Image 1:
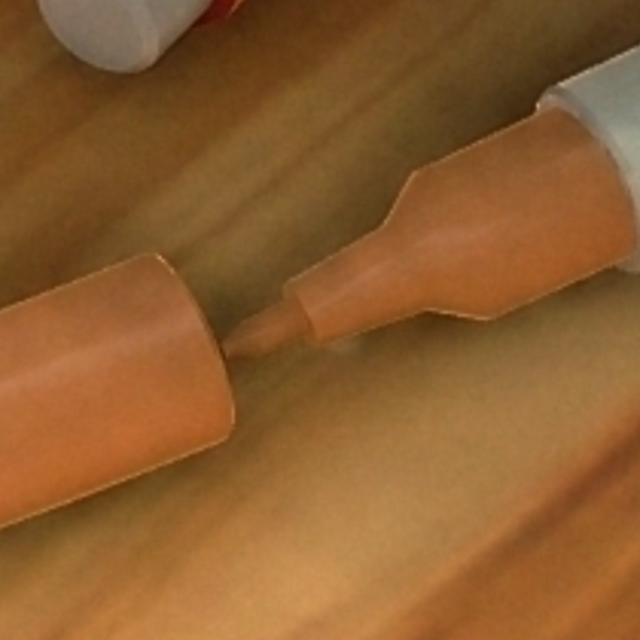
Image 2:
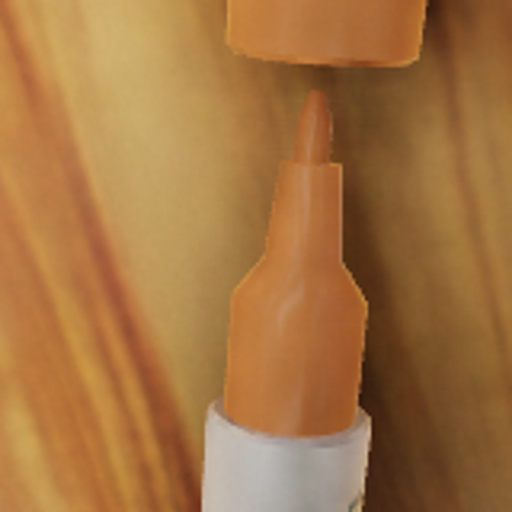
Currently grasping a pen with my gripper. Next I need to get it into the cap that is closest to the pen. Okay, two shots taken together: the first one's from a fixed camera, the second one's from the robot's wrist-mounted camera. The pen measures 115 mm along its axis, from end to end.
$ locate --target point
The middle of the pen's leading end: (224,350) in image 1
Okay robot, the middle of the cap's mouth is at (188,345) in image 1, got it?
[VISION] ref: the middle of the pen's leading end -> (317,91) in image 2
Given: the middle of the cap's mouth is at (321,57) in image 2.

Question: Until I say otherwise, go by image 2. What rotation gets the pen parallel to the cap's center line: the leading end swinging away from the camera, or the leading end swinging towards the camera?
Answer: Towards

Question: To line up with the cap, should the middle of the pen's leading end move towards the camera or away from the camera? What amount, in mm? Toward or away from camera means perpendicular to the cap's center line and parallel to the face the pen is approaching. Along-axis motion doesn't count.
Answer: Towards, 2 mm

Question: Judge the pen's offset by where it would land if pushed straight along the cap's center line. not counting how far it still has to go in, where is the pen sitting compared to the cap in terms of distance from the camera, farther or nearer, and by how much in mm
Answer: farther, 2 mm
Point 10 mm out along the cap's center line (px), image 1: (340,285)
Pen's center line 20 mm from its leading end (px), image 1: (527,211)
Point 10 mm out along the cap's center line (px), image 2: (307,204)
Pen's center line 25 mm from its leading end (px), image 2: (288,422)
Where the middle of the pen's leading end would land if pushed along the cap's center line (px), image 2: (321,54)
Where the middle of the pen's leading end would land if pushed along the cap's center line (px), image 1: (188,365)

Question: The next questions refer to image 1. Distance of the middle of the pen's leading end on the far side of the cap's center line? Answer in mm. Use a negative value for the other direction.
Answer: +2

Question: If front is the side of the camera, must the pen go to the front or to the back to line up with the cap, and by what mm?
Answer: To the front, 2 mm.
